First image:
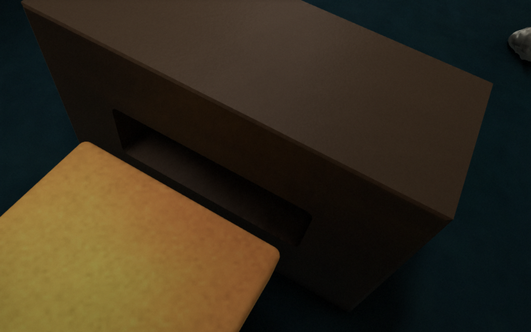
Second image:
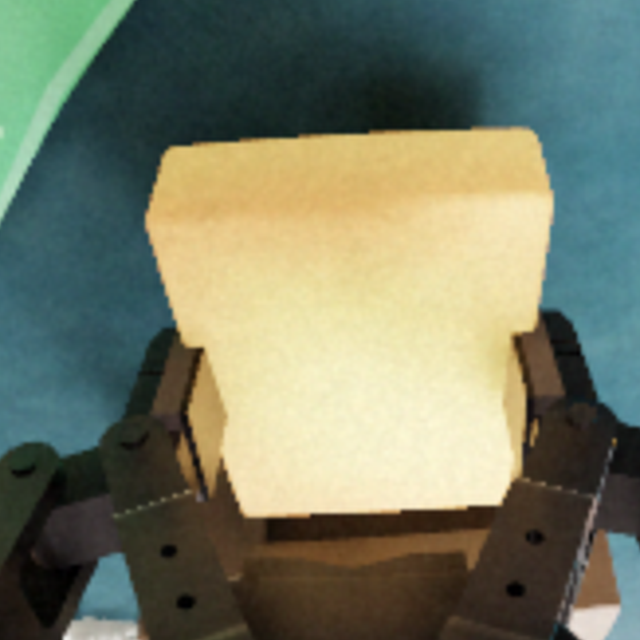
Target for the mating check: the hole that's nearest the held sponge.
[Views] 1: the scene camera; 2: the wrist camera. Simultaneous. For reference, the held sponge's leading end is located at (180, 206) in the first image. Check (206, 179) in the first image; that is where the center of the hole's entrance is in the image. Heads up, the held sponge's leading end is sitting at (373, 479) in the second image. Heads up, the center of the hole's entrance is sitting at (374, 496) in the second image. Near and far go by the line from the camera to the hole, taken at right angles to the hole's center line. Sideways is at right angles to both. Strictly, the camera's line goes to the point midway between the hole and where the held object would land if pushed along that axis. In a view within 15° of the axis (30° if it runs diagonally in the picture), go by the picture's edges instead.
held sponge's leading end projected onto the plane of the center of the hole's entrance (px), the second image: (377, 504)
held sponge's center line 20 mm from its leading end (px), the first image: (138, 261)
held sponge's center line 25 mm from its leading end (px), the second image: (366, 424)
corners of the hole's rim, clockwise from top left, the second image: (246, 465), (500, 448), (511, 526), (243, 544)
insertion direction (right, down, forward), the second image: [0.00, 0.64, 0.77]
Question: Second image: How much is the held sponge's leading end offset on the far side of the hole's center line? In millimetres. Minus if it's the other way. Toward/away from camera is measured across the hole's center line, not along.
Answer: -2
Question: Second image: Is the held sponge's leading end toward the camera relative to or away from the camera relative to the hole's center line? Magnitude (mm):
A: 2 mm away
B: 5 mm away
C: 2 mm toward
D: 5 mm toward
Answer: C
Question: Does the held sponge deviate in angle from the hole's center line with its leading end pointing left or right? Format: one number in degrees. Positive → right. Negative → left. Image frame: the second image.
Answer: 0
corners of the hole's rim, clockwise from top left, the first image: (110, 106), (314, 215), (297, 248), (123, 151)
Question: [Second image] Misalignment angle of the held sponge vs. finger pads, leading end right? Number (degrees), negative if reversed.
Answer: 1
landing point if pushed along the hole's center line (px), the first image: (205, 174)
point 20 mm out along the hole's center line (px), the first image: (170, 227)
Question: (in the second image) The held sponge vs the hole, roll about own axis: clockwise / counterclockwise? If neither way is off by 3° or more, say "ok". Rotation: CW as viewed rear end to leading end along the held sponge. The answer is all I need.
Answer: ok
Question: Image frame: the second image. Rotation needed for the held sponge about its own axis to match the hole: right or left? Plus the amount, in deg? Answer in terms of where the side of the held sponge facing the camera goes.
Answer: 1° right
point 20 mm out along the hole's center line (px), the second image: (369, 458)
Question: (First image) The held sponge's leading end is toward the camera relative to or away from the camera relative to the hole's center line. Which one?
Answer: toward
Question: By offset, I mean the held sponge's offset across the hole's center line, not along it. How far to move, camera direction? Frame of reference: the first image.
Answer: 2 mm away from the camera.
